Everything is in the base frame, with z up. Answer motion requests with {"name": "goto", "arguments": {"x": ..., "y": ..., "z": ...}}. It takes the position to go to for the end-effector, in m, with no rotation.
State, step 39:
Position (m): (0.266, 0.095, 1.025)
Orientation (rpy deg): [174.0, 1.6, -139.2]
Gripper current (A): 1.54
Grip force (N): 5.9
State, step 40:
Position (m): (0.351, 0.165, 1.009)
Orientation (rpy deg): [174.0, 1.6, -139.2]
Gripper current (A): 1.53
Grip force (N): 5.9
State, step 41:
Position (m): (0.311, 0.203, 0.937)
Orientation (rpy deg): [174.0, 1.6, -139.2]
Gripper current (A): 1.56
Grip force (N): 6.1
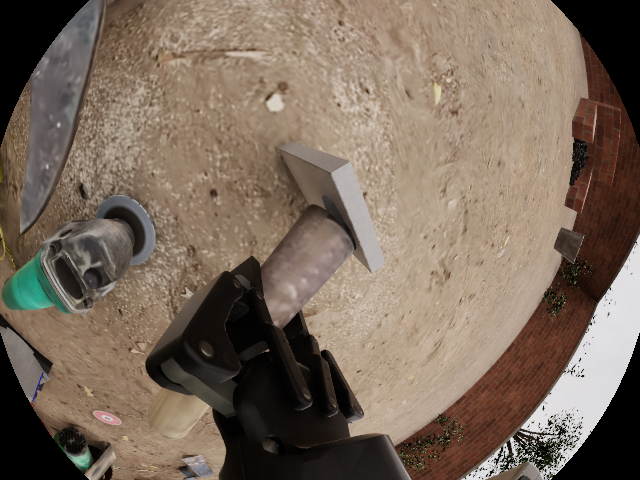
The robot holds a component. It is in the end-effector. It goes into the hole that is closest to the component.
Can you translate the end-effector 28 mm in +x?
{"name": "goto", "arguments": {"x": 0.339, "y": 0.203, "z": 0.937}}
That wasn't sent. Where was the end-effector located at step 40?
(0.351, 0.165, 1.009)
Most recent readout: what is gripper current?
1.56 A
